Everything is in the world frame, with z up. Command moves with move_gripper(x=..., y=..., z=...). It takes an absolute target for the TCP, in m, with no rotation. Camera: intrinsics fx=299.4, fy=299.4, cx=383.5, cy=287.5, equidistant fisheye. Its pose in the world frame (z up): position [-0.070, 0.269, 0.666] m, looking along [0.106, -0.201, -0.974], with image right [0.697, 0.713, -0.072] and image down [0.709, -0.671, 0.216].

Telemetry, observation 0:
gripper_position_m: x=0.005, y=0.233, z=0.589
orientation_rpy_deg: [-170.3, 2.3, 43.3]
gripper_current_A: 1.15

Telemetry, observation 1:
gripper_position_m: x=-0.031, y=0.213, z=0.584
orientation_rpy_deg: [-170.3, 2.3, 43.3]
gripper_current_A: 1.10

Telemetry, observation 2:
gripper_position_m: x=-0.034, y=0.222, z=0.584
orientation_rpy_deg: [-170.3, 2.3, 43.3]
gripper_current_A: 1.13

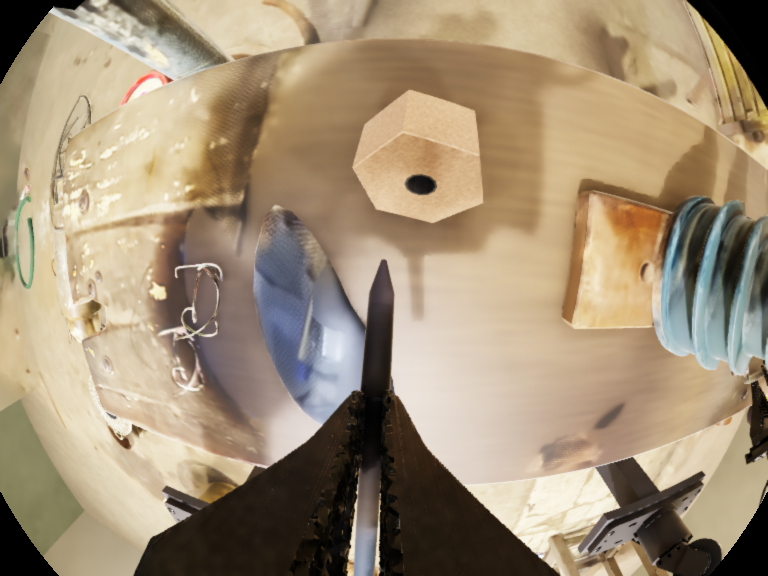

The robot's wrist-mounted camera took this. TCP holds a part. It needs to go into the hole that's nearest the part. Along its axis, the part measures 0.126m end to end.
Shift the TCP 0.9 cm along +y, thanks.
move_gripper(x=-0.034, y=0.231, z=0.584)

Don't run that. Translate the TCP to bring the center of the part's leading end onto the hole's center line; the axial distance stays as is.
move_gripper(x=-0.028, y=0.231, z=0.589)

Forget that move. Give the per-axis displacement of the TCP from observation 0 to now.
x=-0.039, y=-0.011, z=-0.005
